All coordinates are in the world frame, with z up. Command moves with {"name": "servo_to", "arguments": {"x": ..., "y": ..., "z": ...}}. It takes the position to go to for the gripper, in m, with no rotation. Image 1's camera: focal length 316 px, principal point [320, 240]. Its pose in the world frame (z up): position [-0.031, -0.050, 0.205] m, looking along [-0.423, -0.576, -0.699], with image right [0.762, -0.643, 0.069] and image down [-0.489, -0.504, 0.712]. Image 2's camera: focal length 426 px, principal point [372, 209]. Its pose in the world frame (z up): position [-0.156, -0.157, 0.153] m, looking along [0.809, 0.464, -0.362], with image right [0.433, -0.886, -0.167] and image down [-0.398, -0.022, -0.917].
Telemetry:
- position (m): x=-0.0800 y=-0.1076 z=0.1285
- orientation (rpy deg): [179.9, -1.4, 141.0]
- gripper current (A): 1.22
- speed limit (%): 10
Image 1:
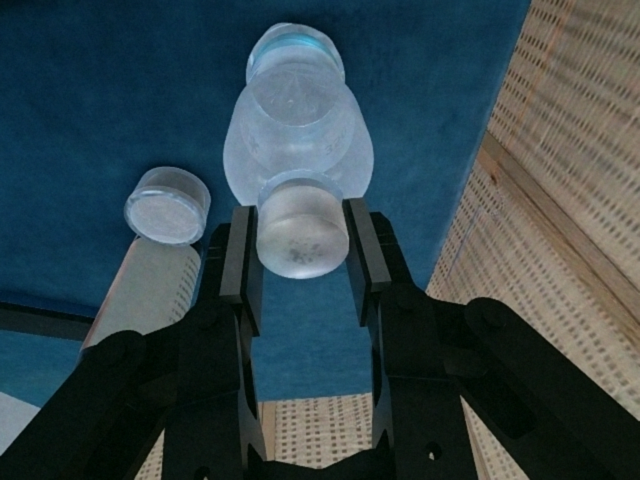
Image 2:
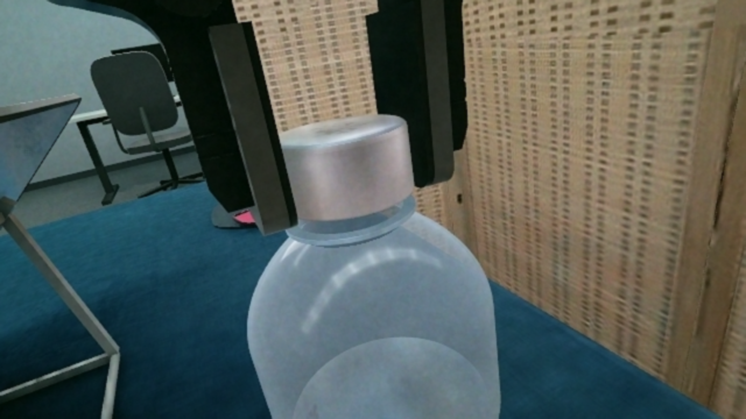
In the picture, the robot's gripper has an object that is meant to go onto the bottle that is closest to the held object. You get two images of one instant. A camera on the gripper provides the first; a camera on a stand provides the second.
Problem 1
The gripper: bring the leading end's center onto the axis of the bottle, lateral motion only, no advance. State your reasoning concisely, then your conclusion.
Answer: Now at x=-0.0800 y=-0.1076 z=0.1285
Move by x=0.0015 y=0.0014 z=0.0000
x: -0.0800 + 0.0015 = -0.0785
y: -0.1076 + 0.0014 = -0.1062
z: 0.1285 + 0.0000 = 0.1285
Answer: {"name": "servo_to", "arguments": {"x": -0.0785, "y": -0.1062, "z": 0.1285}}
